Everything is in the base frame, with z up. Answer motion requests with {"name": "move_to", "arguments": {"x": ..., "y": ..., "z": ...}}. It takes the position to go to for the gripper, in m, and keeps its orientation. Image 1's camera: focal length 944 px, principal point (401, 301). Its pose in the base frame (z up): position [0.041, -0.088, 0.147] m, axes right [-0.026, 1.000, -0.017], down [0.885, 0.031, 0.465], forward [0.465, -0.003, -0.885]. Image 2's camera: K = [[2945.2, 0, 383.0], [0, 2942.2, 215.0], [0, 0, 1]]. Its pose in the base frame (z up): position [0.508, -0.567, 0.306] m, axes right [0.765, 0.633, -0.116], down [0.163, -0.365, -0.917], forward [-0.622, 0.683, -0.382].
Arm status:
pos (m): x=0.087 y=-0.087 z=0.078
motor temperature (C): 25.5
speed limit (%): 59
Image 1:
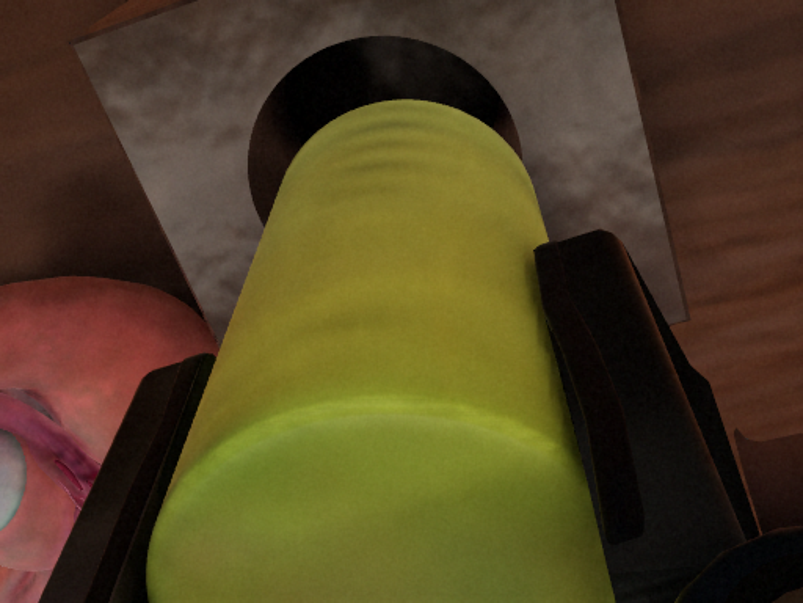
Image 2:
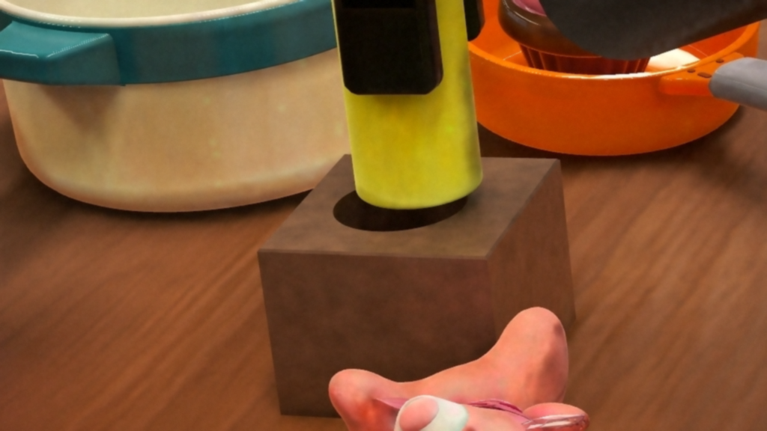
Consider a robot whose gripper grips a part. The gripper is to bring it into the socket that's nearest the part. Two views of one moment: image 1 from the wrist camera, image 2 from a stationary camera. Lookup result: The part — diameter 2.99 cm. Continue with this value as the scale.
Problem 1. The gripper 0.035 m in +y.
{"name": "move_to", "arguments": {"x": 0.087, "y": -0.052, "z": 0.078}}
